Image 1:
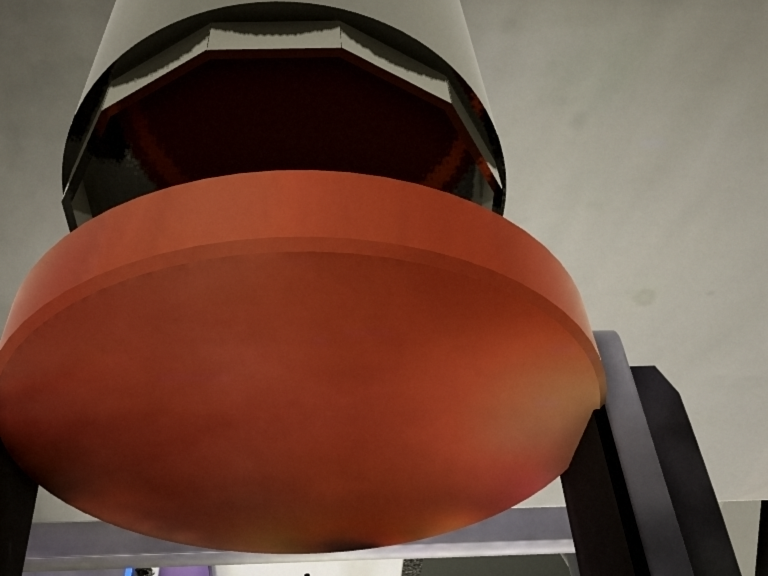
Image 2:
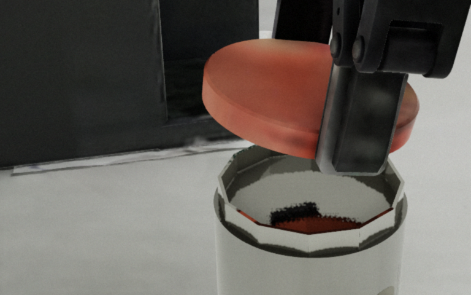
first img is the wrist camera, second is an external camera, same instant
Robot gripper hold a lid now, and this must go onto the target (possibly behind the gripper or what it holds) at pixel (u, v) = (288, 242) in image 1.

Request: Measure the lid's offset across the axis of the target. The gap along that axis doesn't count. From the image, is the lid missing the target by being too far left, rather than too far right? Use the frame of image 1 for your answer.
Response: No
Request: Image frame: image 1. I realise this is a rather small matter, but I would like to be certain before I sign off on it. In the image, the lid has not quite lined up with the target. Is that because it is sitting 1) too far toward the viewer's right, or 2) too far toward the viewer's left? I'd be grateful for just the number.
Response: 1
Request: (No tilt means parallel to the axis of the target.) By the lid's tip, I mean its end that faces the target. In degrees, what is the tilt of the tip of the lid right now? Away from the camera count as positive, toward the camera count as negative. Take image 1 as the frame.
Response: -10°
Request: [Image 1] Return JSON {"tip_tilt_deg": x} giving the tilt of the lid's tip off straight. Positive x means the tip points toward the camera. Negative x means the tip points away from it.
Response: {"tip_tilt_deg": 10}
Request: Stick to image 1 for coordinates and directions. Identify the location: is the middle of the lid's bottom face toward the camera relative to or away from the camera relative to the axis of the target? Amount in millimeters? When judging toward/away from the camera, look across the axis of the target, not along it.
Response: toward, 1.2 mm
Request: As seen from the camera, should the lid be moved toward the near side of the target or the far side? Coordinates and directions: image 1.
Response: far
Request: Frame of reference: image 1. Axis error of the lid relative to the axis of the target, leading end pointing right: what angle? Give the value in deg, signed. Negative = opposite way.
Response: 0
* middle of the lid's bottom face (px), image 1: (305, 372)
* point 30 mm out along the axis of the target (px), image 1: (284, 383)
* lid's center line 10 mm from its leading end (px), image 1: (305, 437)
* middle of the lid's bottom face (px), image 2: (306, 107)
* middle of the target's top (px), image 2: (310, 179)
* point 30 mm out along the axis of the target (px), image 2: (311, 107)
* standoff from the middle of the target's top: 29.0 mm
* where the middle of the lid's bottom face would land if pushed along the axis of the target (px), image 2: (305, 175)
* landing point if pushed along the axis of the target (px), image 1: (306, 236)
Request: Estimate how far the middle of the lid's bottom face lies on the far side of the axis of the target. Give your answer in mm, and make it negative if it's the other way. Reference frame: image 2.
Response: 2.5
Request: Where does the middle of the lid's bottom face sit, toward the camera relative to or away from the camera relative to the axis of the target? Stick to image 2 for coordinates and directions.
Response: away
